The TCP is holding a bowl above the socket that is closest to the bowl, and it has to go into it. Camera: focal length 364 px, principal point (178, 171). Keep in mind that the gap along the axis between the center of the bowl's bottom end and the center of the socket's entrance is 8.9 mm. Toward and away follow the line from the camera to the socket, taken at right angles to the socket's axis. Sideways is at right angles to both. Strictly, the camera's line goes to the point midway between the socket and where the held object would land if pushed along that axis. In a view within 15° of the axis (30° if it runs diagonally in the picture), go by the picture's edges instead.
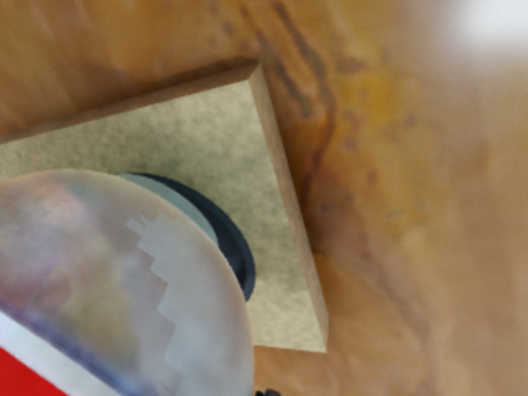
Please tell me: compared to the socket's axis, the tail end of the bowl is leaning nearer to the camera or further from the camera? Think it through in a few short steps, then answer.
If it were straight, the bowl would be seen about 48° from end-on
It's seen about 62° from end-on
Its tail end leans 62 - 48 = 14° further from the camera, so its leading end points nearer to the camera
Answer: further
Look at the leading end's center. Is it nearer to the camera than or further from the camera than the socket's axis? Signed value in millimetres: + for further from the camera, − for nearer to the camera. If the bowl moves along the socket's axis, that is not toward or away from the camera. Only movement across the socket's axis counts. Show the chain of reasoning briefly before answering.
Leading end at (158, 223), socket at (161, 254)
Gap along the axis ≈ 8.9 mm
Pushed straight in, it lands at (166, 210)
Its miss has a component of 39.5 px nearer to the camera
Scale that way ≈ 1.49 px/mm
Offset = 39.5 / 1.49 = 26.5 mm
Answer: -26.5
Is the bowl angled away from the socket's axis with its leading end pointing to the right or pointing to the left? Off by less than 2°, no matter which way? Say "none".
none
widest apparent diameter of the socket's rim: 175 px
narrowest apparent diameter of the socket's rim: 112 px
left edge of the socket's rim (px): (89, 208)
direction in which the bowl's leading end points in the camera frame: [0.47, -0.65, 0.60]
